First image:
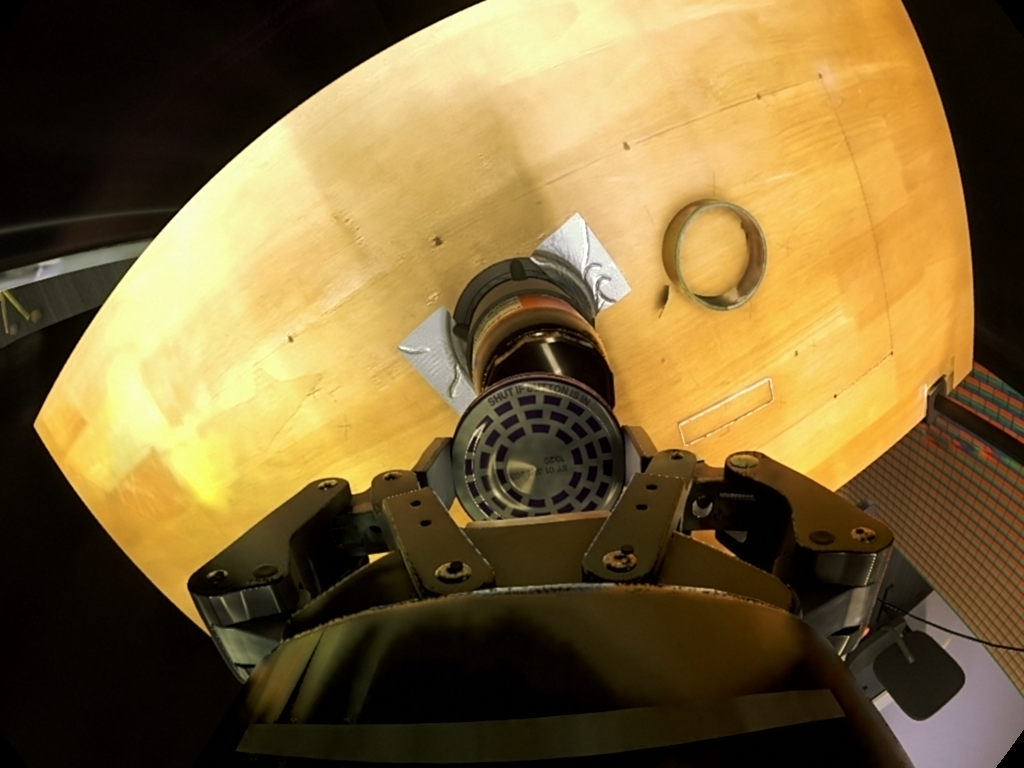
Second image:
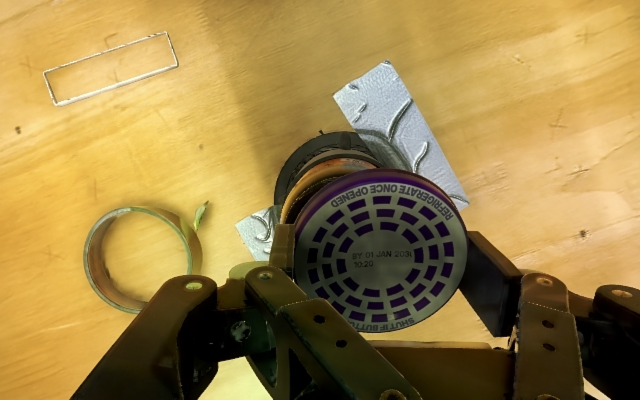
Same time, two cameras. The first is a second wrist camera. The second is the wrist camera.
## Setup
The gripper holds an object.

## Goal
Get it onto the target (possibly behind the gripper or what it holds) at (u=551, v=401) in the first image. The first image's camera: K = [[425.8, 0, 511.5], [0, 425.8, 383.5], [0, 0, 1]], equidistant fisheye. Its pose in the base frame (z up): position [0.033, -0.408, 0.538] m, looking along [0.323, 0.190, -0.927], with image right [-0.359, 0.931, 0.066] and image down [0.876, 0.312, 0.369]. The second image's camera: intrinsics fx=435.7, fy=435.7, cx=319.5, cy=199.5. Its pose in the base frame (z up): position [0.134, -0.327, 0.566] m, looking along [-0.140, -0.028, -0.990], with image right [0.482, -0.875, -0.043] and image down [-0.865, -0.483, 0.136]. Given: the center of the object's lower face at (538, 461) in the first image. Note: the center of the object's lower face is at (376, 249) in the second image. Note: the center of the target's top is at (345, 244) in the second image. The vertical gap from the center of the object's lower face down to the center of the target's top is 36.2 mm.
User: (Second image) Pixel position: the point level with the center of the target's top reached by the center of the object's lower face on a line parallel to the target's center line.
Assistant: (370, 230)
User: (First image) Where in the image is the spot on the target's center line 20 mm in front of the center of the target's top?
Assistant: (559, 421)
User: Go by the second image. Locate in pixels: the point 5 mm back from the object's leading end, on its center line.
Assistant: (378, 256)
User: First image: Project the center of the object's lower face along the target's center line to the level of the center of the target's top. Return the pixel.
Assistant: (528, 418)
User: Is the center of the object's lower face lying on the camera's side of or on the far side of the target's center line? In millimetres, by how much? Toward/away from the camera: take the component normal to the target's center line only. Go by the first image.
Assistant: Far side, 4.9 mm
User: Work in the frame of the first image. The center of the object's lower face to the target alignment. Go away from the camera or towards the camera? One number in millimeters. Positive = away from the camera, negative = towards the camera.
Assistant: -4.9
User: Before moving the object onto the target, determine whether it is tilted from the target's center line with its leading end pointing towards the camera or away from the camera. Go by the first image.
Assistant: Away
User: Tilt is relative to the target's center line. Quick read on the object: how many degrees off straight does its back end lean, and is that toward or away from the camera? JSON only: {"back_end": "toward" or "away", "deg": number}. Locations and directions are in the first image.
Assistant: {"back_end": "toward", "deg": 16.3}
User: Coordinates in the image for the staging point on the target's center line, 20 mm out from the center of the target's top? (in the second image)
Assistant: (346, 255)
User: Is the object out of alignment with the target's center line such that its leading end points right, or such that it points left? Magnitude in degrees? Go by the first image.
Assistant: Right, 2.0°
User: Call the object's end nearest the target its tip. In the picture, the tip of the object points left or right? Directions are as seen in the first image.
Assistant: right
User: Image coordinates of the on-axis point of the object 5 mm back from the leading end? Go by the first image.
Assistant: (538, 465)
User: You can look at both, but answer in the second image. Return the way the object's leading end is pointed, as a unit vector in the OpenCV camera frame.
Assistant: [-0.03, -0.40, 0.92]
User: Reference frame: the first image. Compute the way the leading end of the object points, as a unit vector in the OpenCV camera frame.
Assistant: [0.05, -0.12, 0.99]
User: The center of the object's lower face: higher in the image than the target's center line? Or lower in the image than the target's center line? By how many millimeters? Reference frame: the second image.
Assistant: Higher, 6.7 mm
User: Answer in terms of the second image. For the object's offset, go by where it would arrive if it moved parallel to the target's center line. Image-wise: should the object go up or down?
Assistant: Down
